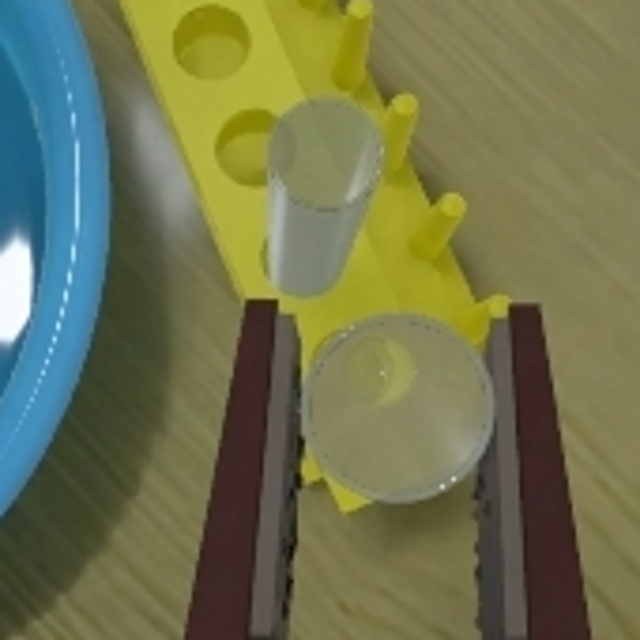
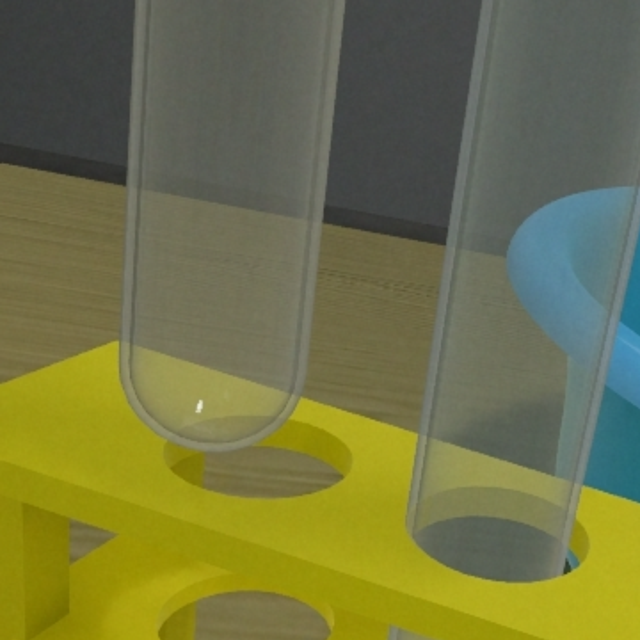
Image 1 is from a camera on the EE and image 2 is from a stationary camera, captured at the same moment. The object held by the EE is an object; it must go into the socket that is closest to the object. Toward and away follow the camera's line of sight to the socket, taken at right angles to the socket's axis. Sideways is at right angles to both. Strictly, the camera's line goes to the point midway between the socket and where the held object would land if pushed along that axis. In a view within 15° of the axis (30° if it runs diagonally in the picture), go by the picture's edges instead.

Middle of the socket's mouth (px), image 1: (352, 368)
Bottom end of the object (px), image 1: (378, 370)
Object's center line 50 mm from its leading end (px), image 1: (380, 374)
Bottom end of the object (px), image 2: (209, 446)
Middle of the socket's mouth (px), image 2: (261, 454)
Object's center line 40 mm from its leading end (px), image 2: (236, 97)
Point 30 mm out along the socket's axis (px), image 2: (280, 218)
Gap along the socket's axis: 2 mm
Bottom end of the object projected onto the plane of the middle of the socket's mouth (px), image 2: (208, 464)
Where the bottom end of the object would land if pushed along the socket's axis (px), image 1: (377, 370)

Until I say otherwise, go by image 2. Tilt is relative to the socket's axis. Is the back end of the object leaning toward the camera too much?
No

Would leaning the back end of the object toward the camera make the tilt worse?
No

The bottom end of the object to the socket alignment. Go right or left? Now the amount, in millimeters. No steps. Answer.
Right, 6 mm

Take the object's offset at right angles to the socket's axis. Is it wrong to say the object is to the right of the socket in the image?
Yes

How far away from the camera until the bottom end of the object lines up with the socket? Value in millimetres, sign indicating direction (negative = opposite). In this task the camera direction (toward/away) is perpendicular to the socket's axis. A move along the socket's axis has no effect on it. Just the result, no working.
3

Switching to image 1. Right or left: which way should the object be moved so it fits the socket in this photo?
left

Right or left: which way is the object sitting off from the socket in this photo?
right
